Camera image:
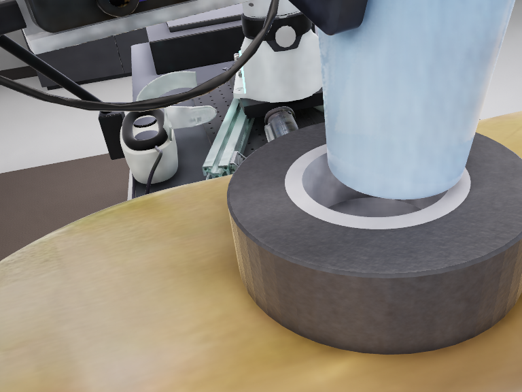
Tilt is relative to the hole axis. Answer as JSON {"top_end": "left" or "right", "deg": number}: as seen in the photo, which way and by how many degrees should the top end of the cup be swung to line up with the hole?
{"top_end": "left", "deg": 3}
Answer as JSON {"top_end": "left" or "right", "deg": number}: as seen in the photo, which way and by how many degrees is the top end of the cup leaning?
{"top_end": "right", "deg": 3}
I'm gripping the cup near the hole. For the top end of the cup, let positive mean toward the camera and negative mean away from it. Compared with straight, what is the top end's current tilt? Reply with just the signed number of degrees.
2
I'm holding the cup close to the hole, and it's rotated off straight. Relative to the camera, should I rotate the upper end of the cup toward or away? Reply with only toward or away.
away
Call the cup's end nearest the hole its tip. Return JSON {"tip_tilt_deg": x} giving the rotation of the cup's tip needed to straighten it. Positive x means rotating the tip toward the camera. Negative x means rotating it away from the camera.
{"tip_tilt_deg": 2}
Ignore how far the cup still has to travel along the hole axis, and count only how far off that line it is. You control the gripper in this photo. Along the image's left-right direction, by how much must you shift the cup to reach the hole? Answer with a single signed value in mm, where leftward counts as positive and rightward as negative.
+5.5 mm
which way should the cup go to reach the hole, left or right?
left
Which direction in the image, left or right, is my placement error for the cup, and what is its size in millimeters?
Right, 5.5 mm
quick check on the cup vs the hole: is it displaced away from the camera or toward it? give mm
away from the camera, 3.7 mm
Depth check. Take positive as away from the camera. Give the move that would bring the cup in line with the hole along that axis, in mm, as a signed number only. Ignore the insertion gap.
-3.7
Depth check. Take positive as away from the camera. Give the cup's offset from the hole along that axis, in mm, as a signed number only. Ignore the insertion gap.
+3.7
